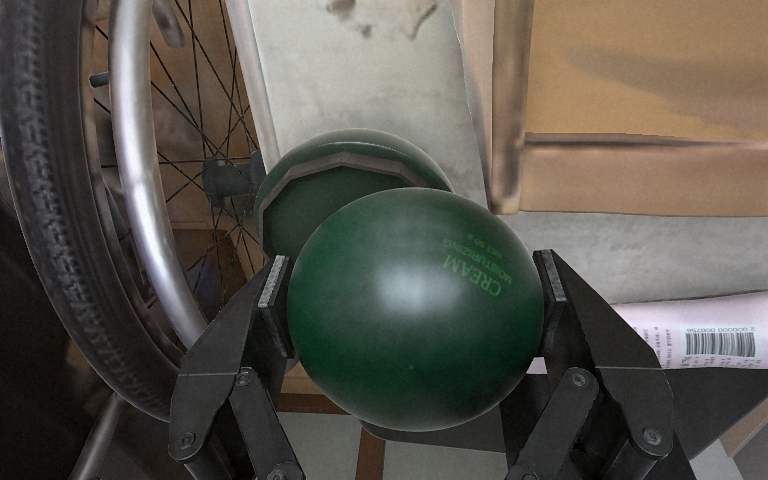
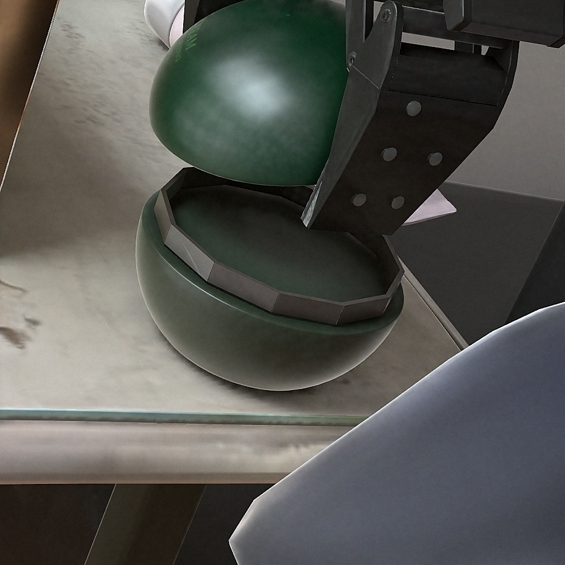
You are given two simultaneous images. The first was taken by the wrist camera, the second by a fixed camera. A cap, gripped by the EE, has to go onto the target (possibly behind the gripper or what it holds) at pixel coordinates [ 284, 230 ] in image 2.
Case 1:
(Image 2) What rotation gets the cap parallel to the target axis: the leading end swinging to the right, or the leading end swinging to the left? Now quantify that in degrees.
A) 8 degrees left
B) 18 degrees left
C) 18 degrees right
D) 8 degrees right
B
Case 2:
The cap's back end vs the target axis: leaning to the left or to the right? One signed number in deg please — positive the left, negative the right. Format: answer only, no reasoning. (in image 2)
18
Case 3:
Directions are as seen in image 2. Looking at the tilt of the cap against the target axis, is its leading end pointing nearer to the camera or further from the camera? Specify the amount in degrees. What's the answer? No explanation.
12 degrees further
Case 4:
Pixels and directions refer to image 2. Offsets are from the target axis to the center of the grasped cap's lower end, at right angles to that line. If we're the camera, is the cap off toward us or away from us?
away from us
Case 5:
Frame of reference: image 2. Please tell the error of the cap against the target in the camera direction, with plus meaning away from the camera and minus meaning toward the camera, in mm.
+18 mm
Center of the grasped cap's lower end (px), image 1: (412, 309)
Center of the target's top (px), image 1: (355, 248)
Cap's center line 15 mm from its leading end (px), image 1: (412, 335)
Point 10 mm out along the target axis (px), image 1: (351, 268)
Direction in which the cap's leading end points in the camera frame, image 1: [0.08, -0.33, 0.94]
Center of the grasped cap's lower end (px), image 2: (287, 110)
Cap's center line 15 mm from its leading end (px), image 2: (287, 62)
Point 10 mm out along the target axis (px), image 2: (296, 199)
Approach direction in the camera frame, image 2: [-0.34, 0.82, 0.46]
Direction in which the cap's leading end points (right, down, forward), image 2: [0.00, 0.79, 0.61]
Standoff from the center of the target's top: 26 mm
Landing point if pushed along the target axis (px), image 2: (256, 190)
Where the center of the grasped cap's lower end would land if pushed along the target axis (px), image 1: (414, 252)
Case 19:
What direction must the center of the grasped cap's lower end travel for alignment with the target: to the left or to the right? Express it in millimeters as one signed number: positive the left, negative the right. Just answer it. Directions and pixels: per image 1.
21
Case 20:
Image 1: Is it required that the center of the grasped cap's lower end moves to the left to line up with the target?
Yes
